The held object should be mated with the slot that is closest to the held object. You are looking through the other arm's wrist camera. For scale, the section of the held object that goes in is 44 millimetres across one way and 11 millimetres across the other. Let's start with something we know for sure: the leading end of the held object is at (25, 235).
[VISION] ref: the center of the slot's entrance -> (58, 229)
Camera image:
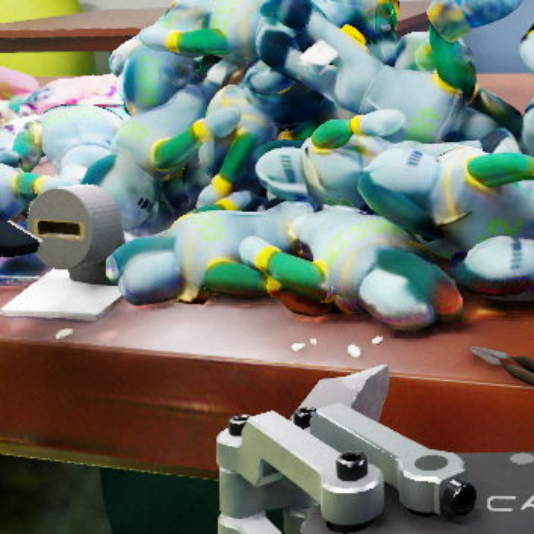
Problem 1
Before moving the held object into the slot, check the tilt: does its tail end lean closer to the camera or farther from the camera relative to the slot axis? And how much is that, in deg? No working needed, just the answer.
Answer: 4° farther
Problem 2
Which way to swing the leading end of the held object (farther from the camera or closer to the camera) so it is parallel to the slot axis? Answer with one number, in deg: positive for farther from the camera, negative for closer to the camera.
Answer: 4
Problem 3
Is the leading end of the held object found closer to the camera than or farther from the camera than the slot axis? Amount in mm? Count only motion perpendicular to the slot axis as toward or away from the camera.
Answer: 0.1 mm farther
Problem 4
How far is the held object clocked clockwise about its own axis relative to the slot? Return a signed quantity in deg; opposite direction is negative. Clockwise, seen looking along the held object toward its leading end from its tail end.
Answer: 21
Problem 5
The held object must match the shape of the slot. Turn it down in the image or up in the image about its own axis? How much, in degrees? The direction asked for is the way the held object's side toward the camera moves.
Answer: 21° up
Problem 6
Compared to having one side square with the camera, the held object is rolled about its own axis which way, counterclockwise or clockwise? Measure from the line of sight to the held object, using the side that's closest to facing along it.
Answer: clockwise
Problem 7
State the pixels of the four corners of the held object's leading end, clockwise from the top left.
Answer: (9, 219), (44, 241), (41, 250), (7, 229)
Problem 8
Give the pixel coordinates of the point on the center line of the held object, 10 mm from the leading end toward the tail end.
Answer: (13, 237)
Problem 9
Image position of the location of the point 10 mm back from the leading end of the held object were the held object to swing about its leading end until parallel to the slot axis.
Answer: (14, 237)
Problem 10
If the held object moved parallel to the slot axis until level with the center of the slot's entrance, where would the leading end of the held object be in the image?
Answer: (58, 229)
